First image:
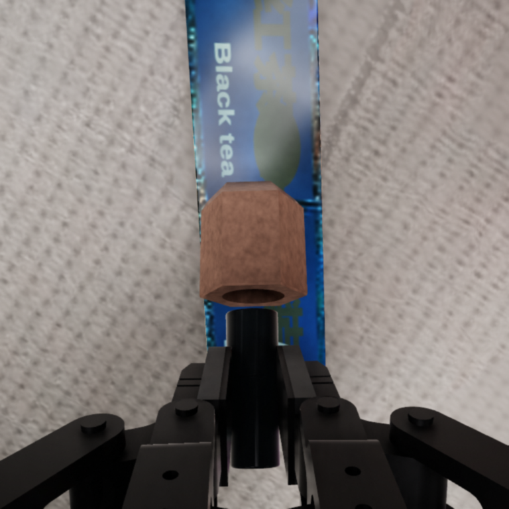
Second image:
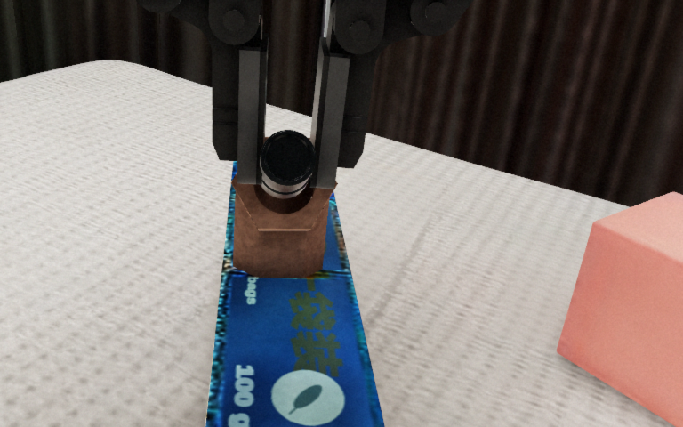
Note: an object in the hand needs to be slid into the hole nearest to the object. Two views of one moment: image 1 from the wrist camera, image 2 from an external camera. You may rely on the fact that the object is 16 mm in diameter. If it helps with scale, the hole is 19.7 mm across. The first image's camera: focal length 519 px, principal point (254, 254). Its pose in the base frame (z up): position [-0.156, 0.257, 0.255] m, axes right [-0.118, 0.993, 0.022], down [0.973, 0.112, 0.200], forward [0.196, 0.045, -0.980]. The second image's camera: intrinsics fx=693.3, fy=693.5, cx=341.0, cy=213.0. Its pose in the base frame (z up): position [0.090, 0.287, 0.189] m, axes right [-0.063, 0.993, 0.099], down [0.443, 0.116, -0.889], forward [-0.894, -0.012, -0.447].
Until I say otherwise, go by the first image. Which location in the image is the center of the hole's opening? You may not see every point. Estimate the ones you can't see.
(253, 296)

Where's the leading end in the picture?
(251, 313)

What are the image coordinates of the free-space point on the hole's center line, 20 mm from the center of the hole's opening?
(254, 360)

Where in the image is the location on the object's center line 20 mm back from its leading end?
(253, 379)

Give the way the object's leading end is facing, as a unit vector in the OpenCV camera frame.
[-0.02, -0.95, 0.30]

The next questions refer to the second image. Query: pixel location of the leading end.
(283, 173)

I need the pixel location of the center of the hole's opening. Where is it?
(284, 183)

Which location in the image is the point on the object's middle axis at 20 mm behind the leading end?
(285, 167)

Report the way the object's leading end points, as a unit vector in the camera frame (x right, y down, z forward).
[-0.11, 0.03, 0.99]

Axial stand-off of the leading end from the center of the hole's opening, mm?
5.8 mm

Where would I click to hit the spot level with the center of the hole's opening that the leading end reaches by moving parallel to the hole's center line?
(283, 175)

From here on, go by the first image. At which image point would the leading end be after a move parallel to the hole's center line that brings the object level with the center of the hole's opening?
(251, 294)

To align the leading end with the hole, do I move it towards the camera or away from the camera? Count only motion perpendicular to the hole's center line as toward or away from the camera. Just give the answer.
away

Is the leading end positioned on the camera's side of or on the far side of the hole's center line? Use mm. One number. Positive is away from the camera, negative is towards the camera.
-2.5

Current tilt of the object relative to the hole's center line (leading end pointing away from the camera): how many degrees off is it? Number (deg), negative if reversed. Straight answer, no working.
-1
